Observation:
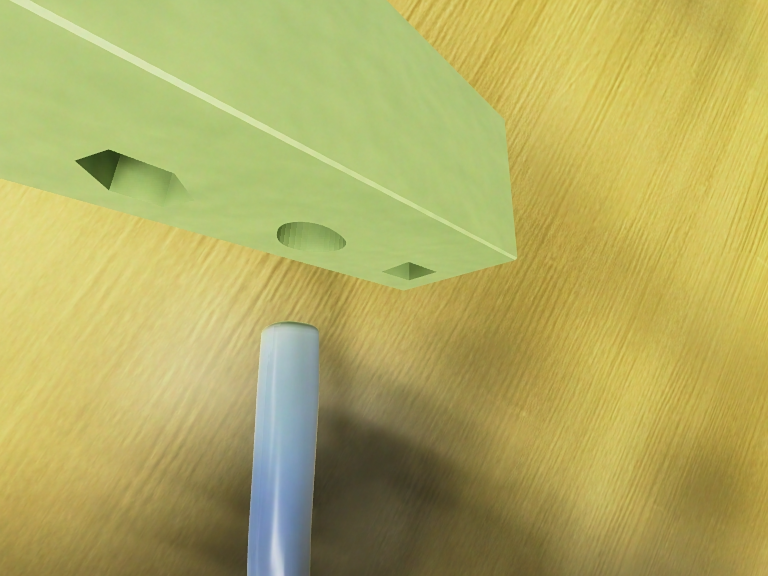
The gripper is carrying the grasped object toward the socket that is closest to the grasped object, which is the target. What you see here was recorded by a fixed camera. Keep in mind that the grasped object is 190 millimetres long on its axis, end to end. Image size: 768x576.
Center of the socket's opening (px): (310, 239)
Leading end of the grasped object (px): (289, 322)
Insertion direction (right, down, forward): [0.03, -0.96, 0.28]
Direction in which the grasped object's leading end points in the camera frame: [-0.04, -0.97, 0.25]
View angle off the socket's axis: 66°
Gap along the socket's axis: 19 mm
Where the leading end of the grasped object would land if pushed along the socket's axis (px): (298, 252)

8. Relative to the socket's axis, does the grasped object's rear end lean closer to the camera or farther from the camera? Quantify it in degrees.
Farther, 1°

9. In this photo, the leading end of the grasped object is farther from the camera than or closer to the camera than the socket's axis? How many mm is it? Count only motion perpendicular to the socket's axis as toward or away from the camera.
Farther, 10 mm

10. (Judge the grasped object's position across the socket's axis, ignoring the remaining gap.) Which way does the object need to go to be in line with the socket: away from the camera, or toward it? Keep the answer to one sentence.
It needs to go toward the camera.

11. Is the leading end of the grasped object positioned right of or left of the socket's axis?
Left

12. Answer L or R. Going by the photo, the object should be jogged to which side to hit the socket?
R
